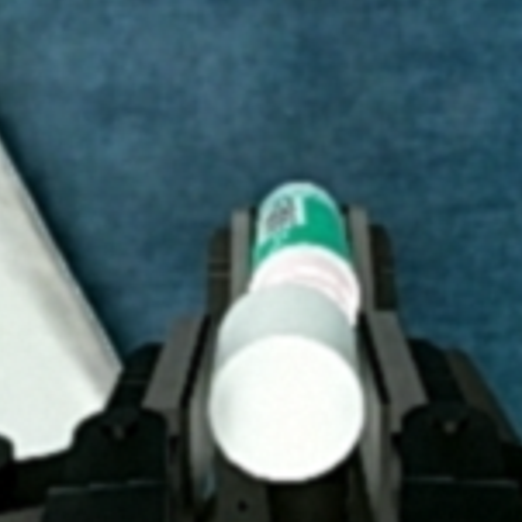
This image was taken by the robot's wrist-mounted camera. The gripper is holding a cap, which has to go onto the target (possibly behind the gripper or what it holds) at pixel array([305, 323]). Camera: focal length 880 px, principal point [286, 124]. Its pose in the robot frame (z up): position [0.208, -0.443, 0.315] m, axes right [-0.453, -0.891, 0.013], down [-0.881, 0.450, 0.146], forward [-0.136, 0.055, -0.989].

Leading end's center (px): [286, 347]
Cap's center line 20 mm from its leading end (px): [286, 398]
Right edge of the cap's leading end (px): [356, 343]
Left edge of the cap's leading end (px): [217, 351]
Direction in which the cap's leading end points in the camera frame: [0.00, -0.17, 0.98]
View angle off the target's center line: 21 deg
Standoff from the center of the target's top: 24.5 mm
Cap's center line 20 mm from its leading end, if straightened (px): [288, 395]
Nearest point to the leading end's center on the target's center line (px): [310, 370]
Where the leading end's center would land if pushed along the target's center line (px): [285, 302]
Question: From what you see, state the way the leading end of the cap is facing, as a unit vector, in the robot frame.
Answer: [0.02, -0.03, -1.00]
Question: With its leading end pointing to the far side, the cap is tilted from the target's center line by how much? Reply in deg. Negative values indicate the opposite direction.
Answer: -2
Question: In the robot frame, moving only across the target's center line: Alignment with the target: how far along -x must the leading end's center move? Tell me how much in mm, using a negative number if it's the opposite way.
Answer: 6.1
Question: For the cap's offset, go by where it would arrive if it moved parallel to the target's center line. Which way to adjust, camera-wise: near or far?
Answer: Far.
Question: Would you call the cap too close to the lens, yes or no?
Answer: Yes
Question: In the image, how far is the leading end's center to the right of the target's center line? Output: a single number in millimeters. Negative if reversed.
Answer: -4.1
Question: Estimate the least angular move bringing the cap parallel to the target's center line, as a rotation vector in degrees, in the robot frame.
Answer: [2, 1, 0]
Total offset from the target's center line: 6.4 mm
